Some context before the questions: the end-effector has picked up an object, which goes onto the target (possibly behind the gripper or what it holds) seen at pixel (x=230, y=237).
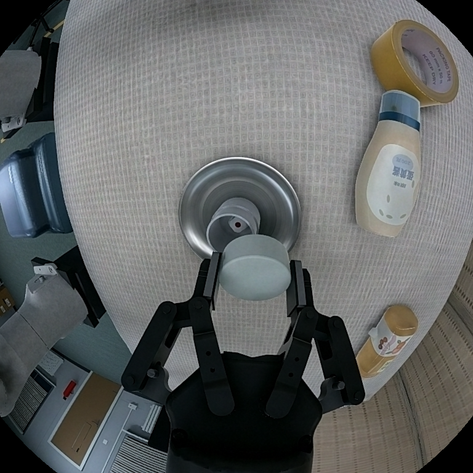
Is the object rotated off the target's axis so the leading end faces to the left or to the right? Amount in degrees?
Left, 7°
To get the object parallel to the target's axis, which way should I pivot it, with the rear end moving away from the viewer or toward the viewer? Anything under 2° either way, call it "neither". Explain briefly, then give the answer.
If it were straight, the object would be seen about 31° from end-on
It's seen about 46° from end-on
Its rear end leans 46 - 31 = 15° away from the viewer, so its leading end points toward the viewer
Answer: Toward
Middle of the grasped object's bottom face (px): (255, 259)
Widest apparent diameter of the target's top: 50 px
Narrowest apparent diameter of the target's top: 44 px
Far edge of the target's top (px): (225, 257)
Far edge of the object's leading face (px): (247, 279)
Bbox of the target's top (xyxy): [206, 213, 254, 258]
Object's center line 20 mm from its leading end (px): (254, 279)
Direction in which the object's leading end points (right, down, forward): [0.09, -0.64, 0.76]
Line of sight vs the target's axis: 27°
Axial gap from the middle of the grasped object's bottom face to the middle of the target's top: 28.1 mm
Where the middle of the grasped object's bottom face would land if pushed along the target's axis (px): (257, 243)
